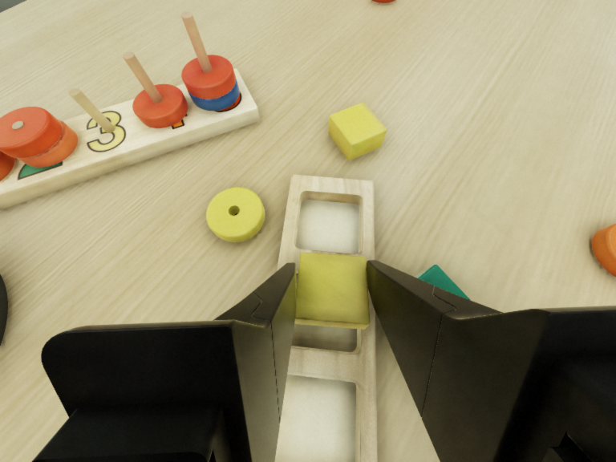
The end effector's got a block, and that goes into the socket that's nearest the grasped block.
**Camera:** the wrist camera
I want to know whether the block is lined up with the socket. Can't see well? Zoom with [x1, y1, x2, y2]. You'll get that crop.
[270, 190, 460, 380]
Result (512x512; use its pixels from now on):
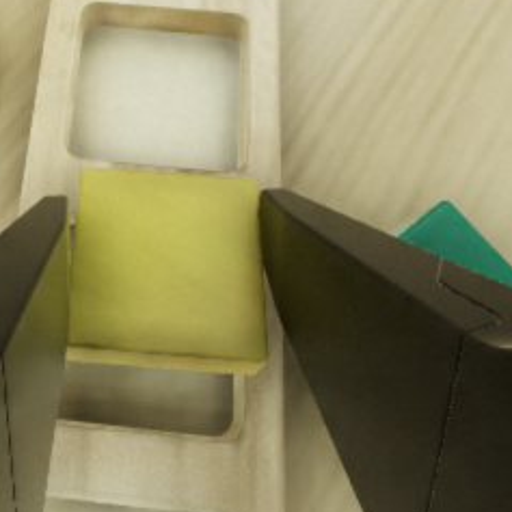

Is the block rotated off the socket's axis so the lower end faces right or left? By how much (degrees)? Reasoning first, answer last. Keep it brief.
Lower end at [161, 276]
10 mm back along its center line: [167, 256]
If it were straight, that would be at [166, 267]
The difference has a component of 1.3 px right
At about 6.04 px/mm, that's 1.3 / 6.04 = 0.2 mm
Its back end leans asin(0.2 / 10) = 1° that way, so its lower end points left
=> 1° left

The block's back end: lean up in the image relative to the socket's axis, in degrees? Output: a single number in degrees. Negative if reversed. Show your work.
Lower end at [161, 276]
10 mm back along its center line: [167, 256]
If it were straight, that would be at [166, 267]
The difference has a component of 11.7 px up in the image
At about 6.12 px/mm, that's 11.7 / 6.12 = 1.9 mm
Its back end leans asin(1.9 / 10) = 11° that way, so its lower end points down in the image
=> 11

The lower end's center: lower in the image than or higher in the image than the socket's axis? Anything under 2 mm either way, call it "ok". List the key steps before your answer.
Lower end at [161, 276], socket at [142, 318]
Gap along the axis ≈ 11.6 mm
Pushed straight in, it lands at [157, 285]
Its miss has a component of 32.8 px up in the image
Scale that way ≈ 5.35 px/mm
Offset = 32.8 / 5.35 = 6.1 mm
=> Higher

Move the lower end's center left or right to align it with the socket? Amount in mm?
3.2 mm left

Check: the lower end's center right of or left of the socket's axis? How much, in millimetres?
3.2 mm right

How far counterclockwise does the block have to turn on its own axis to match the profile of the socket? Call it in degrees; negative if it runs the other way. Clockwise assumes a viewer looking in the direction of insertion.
-2

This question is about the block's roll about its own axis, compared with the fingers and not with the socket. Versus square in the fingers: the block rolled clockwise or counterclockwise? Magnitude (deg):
6° clockwise
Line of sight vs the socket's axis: 6°
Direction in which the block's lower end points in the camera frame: [-0.01, 0.56, 0.83]
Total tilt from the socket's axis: 11°
